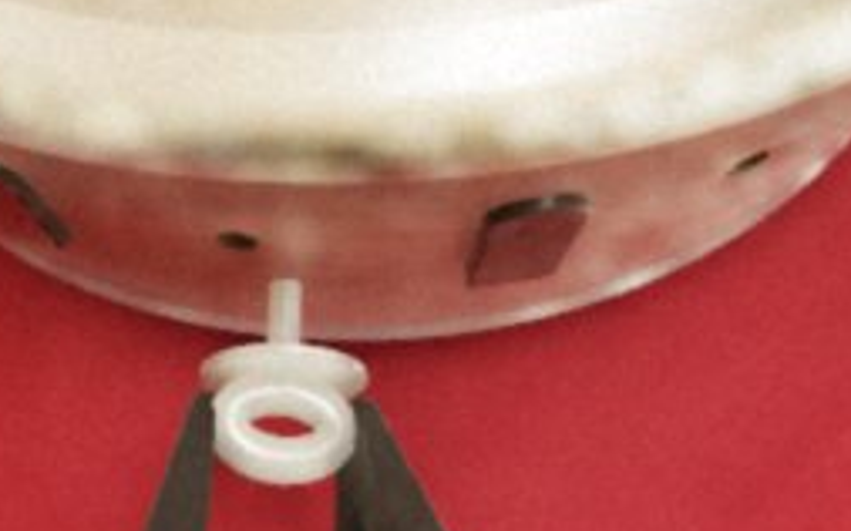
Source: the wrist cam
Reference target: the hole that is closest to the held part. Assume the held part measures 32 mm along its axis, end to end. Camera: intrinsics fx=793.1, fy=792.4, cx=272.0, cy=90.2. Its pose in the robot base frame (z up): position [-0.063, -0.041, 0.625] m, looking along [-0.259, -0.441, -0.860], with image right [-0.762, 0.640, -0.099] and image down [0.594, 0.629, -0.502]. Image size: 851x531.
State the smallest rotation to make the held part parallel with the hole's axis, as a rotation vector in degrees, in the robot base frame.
[-5, 6, -7]
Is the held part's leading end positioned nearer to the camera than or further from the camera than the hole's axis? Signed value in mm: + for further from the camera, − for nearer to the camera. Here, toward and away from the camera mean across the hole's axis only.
8.8
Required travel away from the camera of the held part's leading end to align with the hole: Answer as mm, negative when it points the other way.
-8.8
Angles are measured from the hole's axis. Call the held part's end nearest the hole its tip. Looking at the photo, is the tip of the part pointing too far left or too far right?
It's pointing too far left.
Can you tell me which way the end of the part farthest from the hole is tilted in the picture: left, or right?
Right
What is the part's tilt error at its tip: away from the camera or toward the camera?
The tip is off by 9° away from the camera.
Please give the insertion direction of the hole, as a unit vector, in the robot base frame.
[-0.74, -0.67, 0.00]
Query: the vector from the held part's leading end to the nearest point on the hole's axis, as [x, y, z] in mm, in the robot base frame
[5.1, -5.5, 10.1]
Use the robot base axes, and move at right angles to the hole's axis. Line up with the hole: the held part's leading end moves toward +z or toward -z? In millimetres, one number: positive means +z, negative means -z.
10.1
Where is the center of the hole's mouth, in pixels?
(237, 242)
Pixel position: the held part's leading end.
(284, 285)
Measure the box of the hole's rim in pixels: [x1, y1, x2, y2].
[219, 235, 256, 248]
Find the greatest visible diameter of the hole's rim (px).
38 px
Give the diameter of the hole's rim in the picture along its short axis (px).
12 px
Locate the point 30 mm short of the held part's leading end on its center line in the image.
(281, 472)
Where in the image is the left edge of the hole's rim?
(219, 239)
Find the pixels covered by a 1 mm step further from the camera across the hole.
1.9
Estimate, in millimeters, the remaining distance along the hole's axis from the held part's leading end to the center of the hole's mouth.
3.5 mm
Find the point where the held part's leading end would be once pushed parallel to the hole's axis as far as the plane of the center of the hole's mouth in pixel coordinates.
(287, 265)
